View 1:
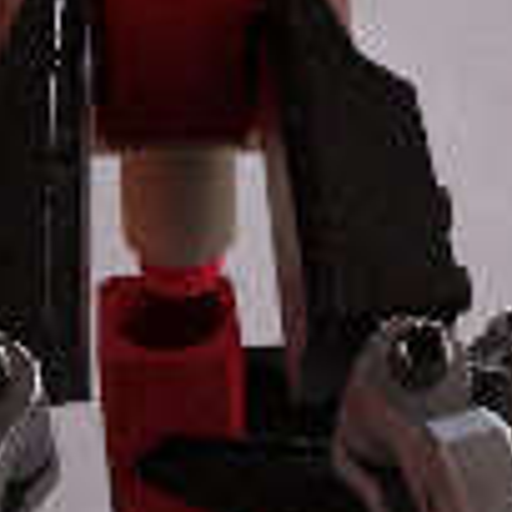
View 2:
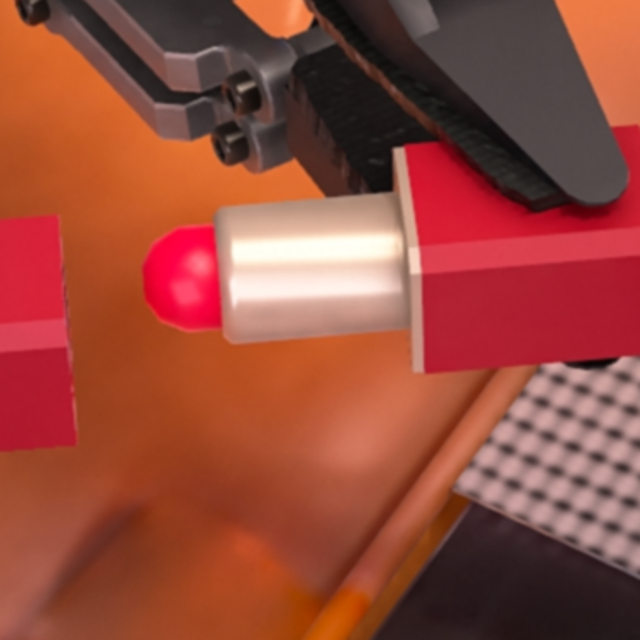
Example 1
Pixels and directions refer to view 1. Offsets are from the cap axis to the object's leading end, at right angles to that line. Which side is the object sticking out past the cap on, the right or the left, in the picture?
right
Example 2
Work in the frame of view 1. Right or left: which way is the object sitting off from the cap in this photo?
right
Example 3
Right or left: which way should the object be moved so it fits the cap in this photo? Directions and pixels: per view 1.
left
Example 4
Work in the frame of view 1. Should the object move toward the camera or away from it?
away
